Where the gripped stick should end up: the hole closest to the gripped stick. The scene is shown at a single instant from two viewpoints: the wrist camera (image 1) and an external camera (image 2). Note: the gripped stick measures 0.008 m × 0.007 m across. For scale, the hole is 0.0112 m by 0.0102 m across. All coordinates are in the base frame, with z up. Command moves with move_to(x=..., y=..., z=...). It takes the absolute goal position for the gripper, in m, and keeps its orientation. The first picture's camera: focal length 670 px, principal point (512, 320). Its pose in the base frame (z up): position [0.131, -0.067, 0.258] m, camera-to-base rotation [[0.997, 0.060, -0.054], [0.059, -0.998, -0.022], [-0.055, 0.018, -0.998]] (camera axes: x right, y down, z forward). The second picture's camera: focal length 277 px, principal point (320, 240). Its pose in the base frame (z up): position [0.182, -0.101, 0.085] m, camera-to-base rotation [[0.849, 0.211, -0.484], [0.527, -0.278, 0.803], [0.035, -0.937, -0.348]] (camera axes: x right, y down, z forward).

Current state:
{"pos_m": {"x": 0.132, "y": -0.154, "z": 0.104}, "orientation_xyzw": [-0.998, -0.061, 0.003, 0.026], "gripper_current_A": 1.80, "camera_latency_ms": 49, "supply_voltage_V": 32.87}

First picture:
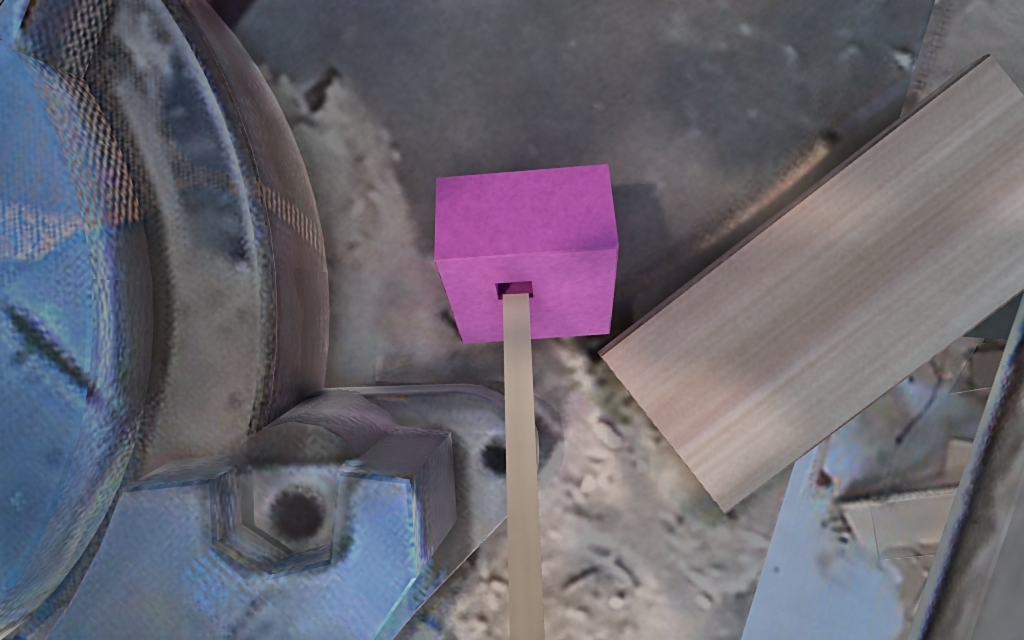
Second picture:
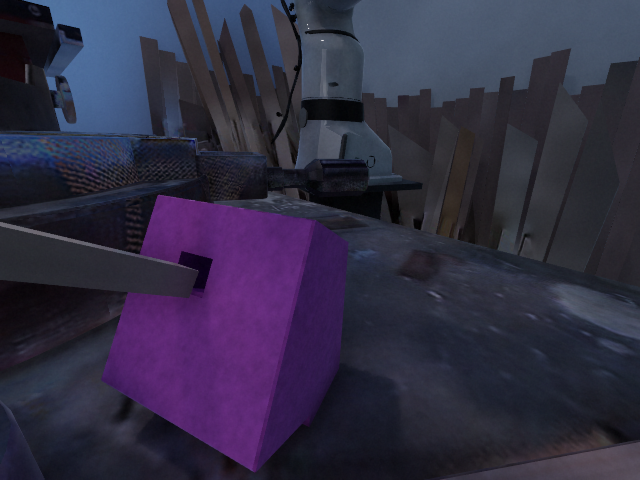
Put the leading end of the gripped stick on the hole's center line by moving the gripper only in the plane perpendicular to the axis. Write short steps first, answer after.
Now at {"x": 0.132, "y": -0.154, "z": 0.104}
Move by {"x": 0.000, "y": 0.001, "z": 0.002}
x: 0.132 + 0.000 = 0.132
y: -0.154 + 0.001 = -0.153
z: 0.104 + 0.002 = 0.106
Answer: move_to(x=0.132, y=-0.153, z=0.106)

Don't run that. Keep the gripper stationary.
move_to(x=0.132, y=-0.154, z=0.104)
